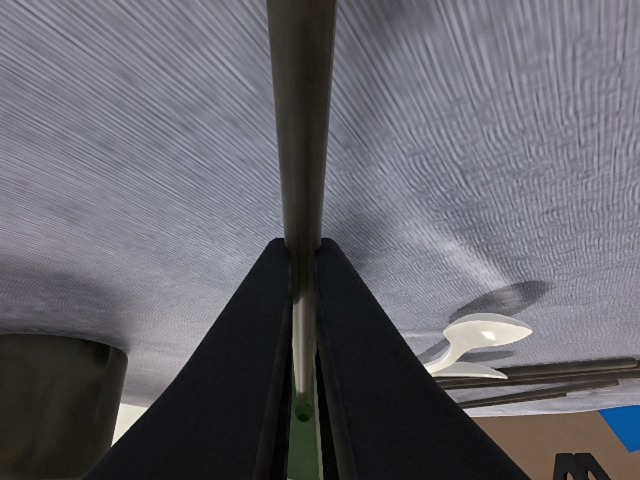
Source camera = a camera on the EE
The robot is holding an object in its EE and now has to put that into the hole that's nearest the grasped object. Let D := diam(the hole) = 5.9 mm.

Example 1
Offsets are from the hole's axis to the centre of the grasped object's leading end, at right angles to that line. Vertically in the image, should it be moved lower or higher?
Lower
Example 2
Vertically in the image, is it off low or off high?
High
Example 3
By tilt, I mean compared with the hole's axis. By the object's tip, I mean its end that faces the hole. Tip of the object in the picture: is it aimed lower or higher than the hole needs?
lower
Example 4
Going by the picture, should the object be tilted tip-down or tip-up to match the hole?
tip-up
